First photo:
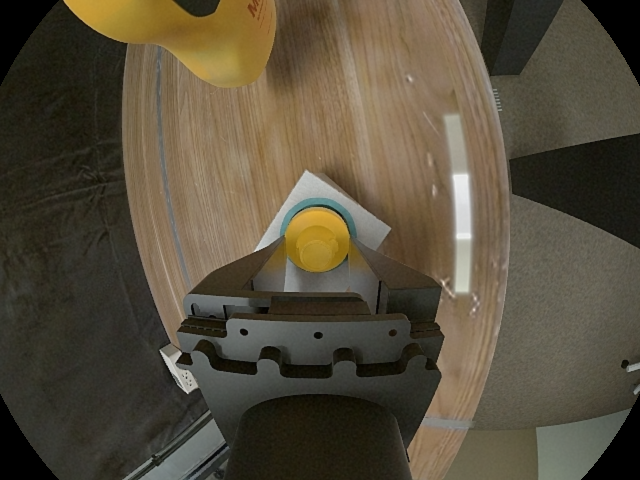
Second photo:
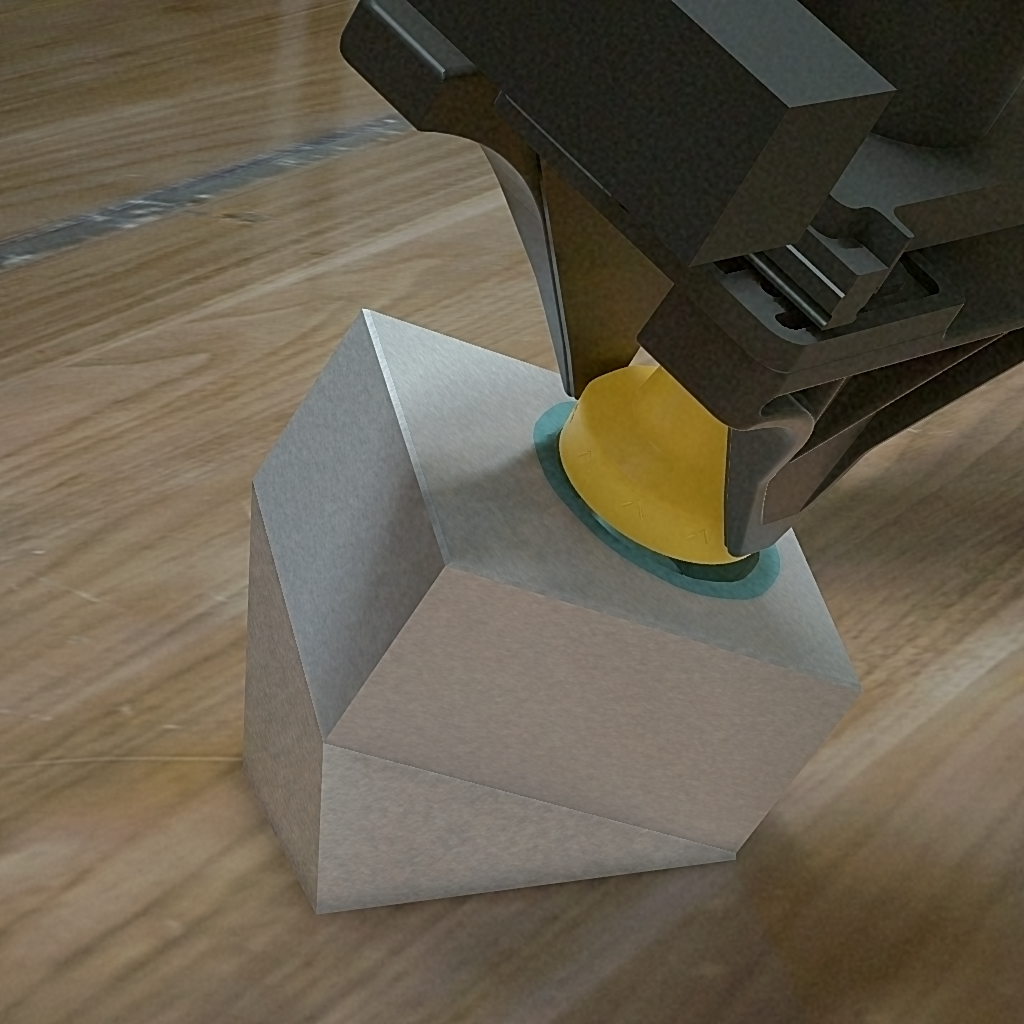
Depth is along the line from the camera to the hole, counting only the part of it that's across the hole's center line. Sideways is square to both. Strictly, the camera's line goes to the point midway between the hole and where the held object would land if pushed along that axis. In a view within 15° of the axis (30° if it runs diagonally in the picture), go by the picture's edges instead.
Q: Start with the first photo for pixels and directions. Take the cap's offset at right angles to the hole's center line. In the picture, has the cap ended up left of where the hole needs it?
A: Yes
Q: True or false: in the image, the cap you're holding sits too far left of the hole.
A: True
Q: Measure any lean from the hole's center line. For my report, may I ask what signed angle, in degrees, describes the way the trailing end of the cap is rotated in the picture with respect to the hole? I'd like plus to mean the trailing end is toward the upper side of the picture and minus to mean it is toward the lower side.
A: -8°
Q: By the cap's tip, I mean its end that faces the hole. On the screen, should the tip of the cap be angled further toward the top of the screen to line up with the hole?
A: No
